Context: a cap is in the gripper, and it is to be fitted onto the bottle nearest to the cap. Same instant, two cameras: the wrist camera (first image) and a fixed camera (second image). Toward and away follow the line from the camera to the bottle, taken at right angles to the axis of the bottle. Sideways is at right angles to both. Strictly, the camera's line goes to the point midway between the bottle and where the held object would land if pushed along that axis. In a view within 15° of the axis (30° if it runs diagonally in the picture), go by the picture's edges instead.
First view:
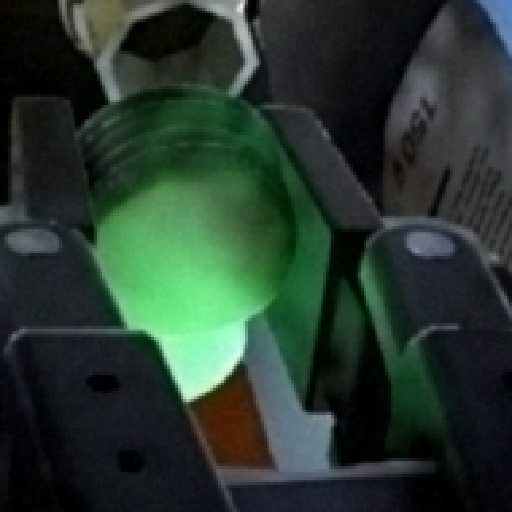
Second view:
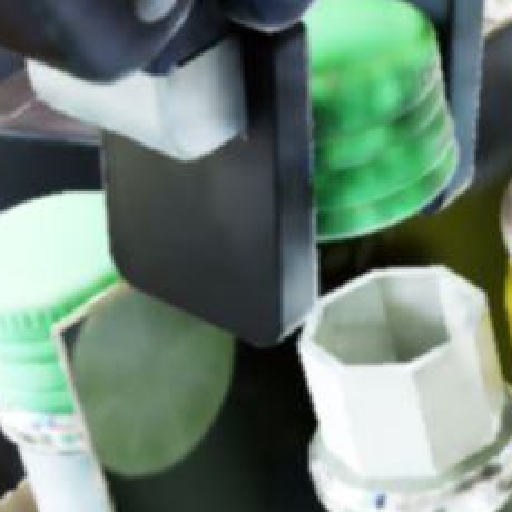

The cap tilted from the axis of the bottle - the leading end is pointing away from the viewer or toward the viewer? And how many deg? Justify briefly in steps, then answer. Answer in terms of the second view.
If it were straight, the cap would be seen about 61° from end-on
It's seen about 63° from end-on
Its rear end leans 63 - 61 = 2° away from the viewer, so its leading end points toward the viewer
Answer: 2 degrees toward
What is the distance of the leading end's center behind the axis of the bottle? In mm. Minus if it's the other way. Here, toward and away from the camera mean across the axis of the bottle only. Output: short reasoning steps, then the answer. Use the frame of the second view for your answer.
The second view: leading end at (339, 188), bottle at (390, 318)
The first view: leading end at (169, 166), bottle at (177, 65)
Let g be the gap along the axis, d the offset away from the second view's camera, and s the offset to the right in the second view
s ≈ -2.0 mm
In the second view it looks 14.6 mm out along the axis: 0.83 g + 0.55 d = 14.6
In the first view it looks -4.8 mm across the axis (right is positive): -0.94 d - 0.33 s = -4.8
Solving: g = 13.7 mm, d = 5.8 mm
Answer: 5.8
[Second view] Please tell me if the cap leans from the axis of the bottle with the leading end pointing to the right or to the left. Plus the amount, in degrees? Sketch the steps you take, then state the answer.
Leading end at (339, 188)
10 mm back along its center line: (322, 102)
If it were straight, that would be at (319, 105)
The difference has a component of 3.0 px to the right
At about 9.75 px/mm, that's 3.0 / 9.75 = 0.3 mm
Its rear end leans asin(0.3 / 10) = 2° that way, so its leading end points to the left
Answer: 2 degrees left
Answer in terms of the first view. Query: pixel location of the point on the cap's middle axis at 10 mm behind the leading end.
(179, 220)
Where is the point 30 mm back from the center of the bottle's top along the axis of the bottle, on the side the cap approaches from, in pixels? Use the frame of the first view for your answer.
(228, 218)
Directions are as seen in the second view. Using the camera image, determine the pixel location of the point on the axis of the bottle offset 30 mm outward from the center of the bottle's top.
(331, 69)
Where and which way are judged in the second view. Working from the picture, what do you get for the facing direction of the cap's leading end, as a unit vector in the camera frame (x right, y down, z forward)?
[0.16, 0.86, 0.49]
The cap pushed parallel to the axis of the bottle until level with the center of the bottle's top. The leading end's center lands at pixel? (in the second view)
(365, 293)
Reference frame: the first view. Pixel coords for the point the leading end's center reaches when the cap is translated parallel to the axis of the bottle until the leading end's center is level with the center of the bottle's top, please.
(149, 100)
